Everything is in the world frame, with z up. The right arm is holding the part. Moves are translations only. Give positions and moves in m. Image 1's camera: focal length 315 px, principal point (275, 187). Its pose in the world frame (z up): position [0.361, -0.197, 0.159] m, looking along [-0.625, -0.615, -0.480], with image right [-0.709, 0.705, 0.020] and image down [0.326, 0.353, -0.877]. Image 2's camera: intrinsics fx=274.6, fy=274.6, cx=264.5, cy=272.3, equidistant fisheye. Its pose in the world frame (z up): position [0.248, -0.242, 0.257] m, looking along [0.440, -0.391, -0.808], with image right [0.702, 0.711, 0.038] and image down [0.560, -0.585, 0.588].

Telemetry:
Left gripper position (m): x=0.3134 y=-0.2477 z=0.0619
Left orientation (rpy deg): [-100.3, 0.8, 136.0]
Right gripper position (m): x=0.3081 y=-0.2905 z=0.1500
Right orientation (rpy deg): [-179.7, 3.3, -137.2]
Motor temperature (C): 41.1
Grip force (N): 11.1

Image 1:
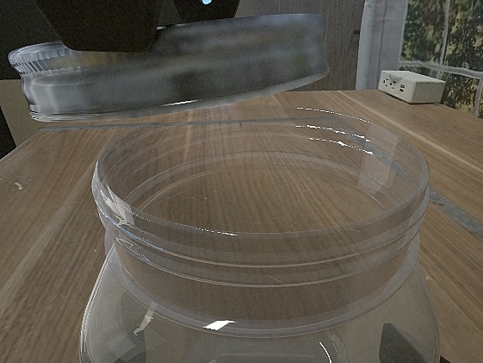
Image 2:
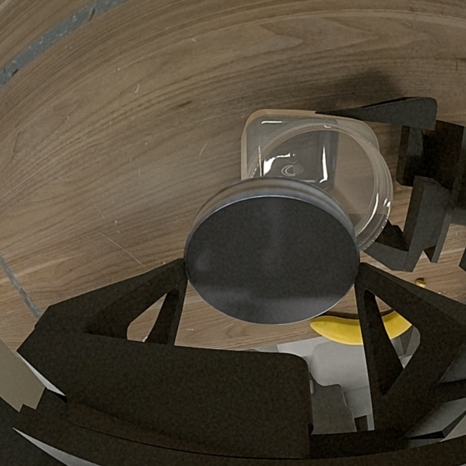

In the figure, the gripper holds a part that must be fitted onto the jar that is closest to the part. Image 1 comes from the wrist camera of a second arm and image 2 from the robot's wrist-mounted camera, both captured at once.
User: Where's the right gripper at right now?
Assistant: x=0.3081 y=-0.2905 z=0.1500

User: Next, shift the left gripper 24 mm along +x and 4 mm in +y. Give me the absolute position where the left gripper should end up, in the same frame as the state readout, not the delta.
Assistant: x=0.3374 y=-0.2437 z=0.0619
